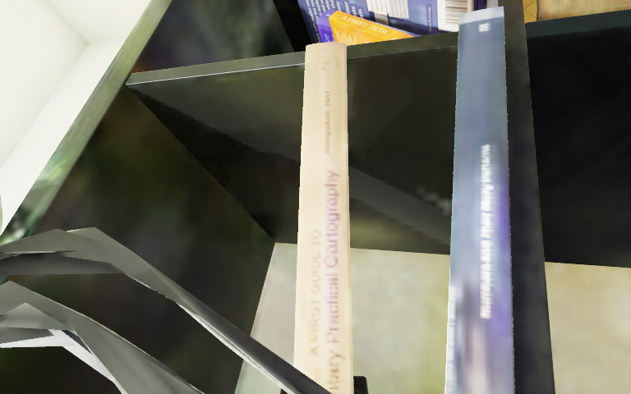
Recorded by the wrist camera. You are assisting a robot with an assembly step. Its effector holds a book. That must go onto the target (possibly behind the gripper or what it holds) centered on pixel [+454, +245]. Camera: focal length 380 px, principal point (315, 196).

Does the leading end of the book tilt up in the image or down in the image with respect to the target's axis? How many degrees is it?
up, 4 degrees
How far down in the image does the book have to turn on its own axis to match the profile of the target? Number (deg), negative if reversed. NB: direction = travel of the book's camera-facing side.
-1
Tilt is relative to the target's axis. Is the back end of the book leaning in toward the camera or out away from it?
toward
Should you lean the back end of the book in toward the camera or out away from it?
away
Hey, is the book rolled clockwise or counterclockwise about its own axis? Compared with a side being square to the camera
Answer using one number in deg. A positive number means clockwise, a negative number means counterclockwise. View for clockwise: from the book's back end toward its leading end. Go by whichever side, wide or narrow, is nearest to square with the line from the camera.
-16
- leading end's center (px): (349, 255)
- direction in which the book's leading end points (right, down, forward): [1.00, -0.01, -0.08]
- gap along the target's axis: 70.6 mm
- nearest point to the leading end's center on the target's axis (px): (353, 239)
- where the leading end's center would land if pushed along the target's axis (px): (453, 263)
